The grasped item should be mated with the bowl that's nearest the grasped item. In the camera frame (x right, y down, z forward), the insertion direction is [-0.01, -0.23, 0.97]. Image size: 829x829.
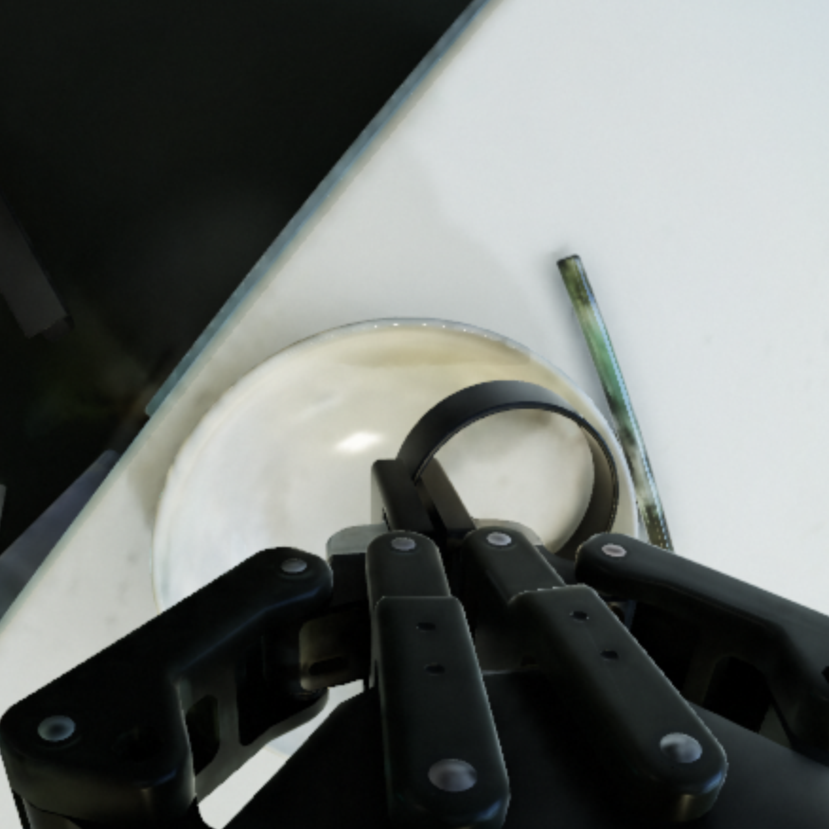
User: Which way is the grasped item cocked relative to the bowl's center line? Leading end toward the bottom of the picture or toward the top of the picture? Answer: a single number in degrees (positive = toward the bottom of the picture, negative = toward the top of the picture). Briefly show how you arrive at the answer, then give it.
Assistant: Leading end at (494, 484)
10 mm back along its center line: (508, 504)
If it were straight, that would be at (508, 496)
The difference has a component of 8.0 px toward the bottom of the picture
At about 4.46 px/mm, that's 8.0 / 4.46 = 1.8 mm
Its rear end leans asin(1.8 / 10) = 10° that way, so its leading end points toward the top of the picture
Answer: -10
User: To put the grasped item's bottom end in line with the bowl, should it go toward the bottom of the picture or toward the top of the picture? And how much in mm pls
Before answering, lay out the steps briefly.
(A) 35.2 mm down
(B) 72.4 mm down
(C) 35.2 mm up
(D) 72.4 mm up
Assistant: Leading end at (494, 484), bowl at (402, 575)
Gap along the axis ≈ 33.5 mm
Pushed straight in, it lands at (458, 451)
Its miss has a component of 124.3 px toward the top of the picture
Scale that way ≈ 3.53 px/mm
Offset = 124.3 / 3.53 = 35.2 mm
Answer: A
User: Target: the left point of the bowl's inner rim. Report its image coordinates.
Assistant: (157, 577)
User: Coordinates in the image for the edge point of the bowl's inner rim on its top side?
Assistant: (413, 328)
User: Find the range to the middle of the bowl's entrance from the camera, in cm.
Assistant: 22.3 cm
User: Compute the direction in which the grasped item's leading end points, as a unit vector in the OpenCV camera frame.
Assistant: [-0.05, -0.40, 0.91]
